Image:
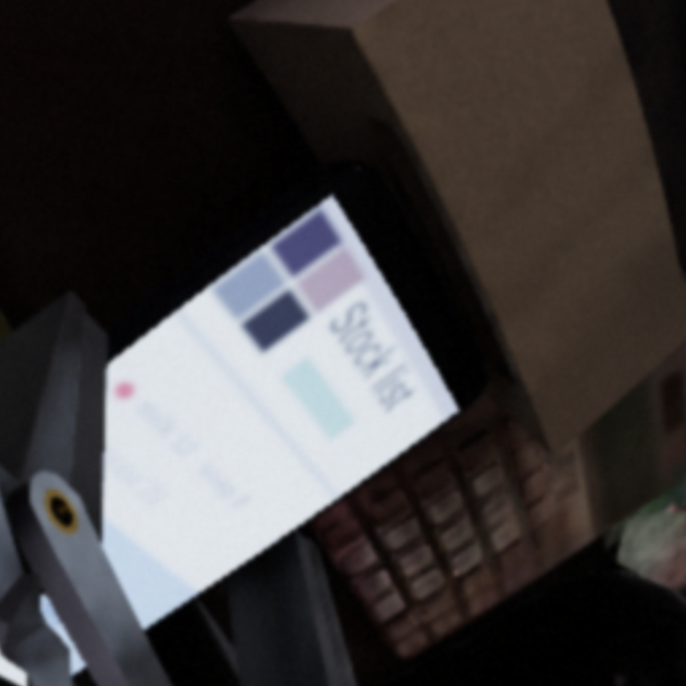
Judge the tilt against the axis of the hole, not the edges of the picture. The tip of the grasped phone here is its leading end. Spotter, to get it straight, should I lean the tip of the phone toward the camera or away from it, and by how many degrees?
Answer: Away from the camera, 3°
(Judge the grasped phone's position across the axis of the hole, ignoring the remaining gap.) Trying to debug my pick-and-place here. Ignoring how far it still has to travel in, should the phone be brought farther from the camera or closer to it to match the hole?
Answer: Closer
